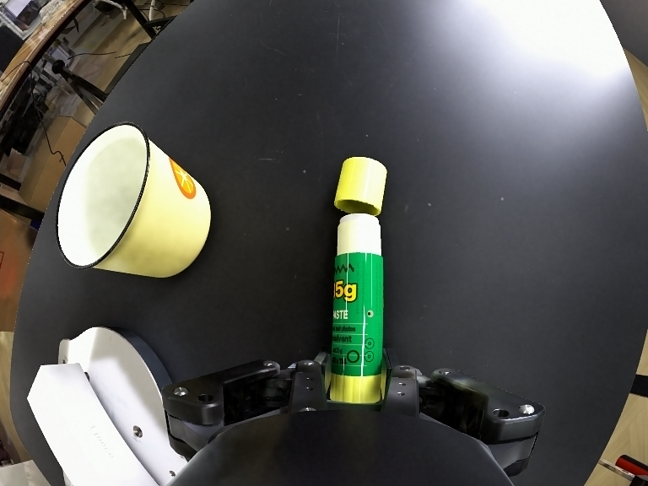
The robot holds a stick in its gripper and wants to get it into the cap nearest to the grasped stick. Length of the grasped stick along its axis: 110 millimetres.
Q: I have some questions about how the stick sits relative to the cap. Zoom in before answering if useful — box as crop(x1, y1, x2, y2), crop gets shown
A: crop(220, 160, 480, 420)
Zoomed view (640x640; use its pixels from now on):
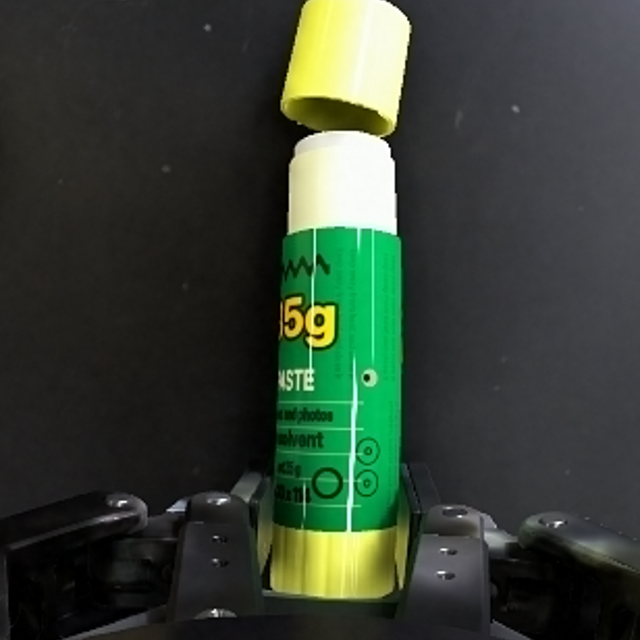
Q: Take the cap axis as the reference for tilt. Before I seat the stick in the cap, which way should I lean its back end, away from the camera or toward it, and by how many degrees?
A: Away from the camera, by 5.8 degrees.
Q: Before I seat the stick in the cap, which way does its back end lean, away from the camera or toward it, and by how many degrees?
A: Toward the camera, by 5.8 degrees.
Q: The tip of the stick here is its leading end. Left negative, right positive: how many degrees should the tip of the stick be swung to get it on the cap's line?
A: 10.3°
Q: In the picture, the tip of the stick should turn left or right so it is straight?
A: right
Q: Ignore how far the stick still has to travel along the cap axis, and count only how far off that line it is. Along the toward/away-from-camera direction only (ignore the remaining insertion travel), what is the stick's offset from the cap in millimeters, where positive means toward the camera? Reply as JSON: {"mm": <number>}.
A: {"mm": -3.2}
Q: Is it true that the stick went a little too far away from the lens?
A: Yes
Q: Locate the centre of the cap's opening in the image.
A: (337, 118)
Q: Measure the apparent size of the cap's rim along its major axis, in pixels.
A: 105 px
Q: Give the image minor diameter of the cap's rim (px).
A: 34 px
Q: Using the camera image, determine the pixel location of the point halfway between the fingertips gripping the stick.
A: (336, 498)
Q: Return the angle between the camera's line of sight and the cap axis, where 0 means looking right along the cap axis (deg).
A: 71.2°
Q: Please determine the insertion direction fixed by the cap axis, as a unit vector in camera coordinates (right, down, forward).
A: [0.21, -0.96, 0.19]
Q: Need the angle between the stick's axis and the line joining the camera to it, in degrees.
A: 68.1°
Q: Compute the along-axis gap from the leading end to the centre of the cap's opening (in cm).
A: 0.67 cm
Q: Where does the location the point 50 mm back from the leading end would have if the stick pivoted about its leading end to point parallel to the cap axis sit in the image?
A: (303, 338)
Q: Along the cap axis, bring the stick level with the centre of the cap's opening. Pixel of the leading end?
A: (346, 124)
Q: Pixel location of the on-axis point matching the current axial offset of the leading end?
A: (332, 142)
